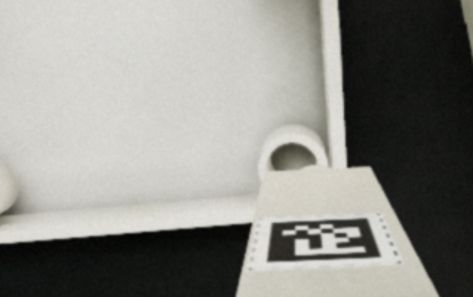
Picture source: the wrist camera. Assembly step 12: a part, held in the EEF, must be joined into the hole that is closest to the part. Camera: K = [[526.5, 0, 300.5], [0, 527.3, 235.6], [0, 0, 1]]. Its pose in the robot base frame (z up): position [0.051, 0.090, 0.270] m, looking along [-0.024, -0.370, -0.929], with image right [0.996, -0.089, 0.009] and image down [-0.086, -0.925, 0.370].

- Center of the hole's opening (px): (292, 168)
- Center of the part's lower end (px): (315, 193)
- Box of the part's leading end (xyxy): [285, 163, 345, 221]
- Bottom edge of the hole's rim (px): (292, 193)
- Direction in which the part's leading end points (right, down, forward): [-0.01, -0.37, 0.93]
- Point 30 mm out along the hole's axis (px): (291, 187)
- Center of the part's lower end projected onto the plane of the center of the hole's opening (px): (310, 148)
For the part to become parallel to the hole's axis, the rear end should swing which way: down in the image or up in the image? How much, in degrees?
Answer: 0°
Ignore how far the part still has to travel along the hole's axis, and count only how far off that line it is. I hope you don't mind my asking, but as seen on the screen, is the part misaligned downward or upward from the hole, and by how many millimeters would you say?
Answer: Upward, 9.4 mm
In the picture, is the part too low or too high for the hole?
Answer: It's too high in the picture.
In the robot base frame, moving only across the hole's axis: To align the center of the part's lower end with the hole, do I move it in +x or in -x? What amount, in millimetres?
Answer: 9.2 mm -x
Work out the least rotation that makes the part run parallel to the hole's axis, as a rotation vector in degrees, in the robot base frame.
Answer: [0, 0, 0]
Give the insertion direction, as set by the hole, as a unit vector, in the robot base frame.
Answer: [0.00, 0.00, -1.00]
